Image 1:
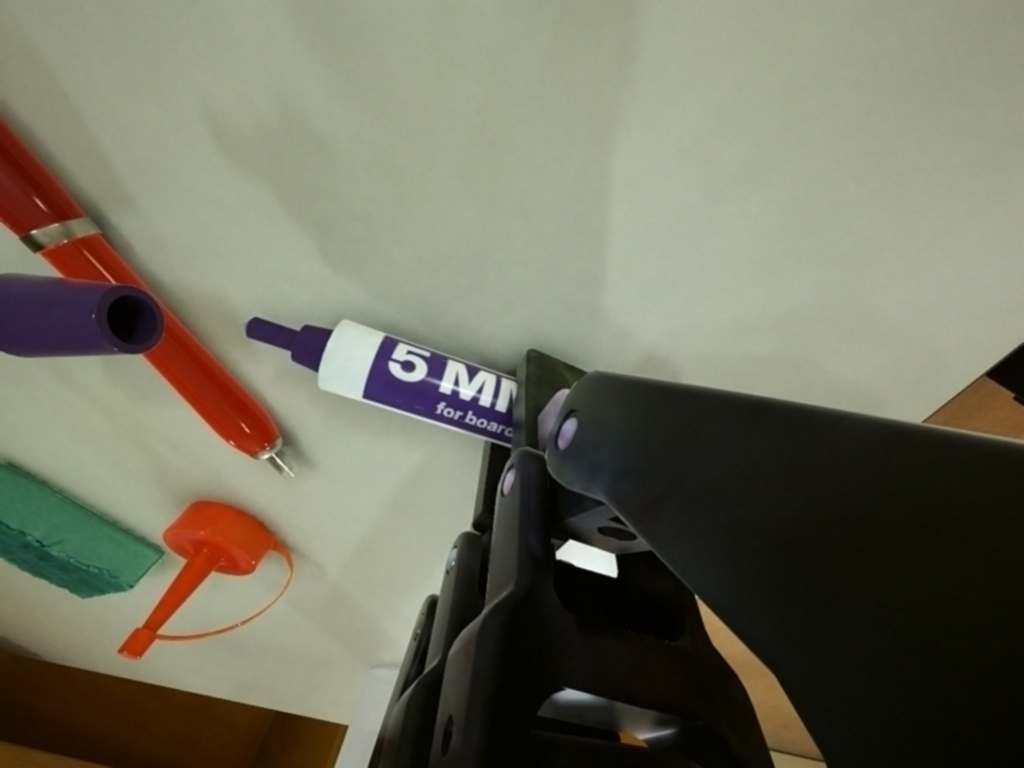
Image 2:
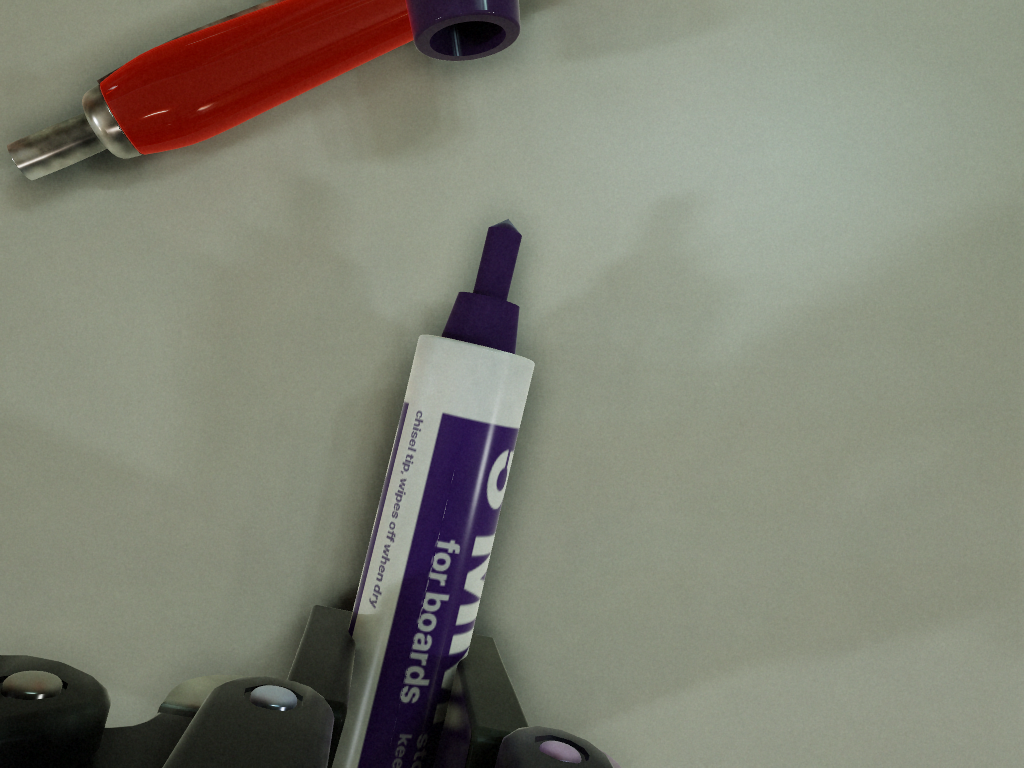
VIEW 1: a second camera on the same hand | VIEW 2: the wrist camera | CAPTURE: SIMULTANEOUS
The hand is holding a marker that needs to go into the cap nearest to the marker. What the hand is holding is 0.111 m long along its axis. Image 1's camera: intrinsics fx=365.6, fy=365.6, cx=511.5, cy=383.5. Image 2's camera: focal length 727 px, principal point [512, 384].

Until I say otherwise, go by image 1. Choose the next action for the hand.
Swing the marker's rear end 18° toward the top of the picture and 11° to the near side, pivoting on its leading end. Shift the marker 3.7 mm to the far side. Then slide it straight in.
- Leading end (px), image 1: [242, 324]
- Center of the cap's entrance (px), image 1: [133, 320]
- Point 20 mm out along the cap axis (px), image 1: [223, 323]
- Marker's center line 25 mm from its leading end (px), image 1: [359, 362]
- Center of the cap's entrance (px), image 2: [467, 39]
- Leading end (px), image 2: [508, 218]
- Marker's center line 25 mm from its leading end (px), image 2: [468, 388]
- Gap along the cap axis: 27.0 mm
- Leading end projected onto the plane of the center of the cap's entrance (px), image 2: [483, 28]
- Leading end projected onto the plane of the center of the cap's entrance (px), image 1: [116, 319]
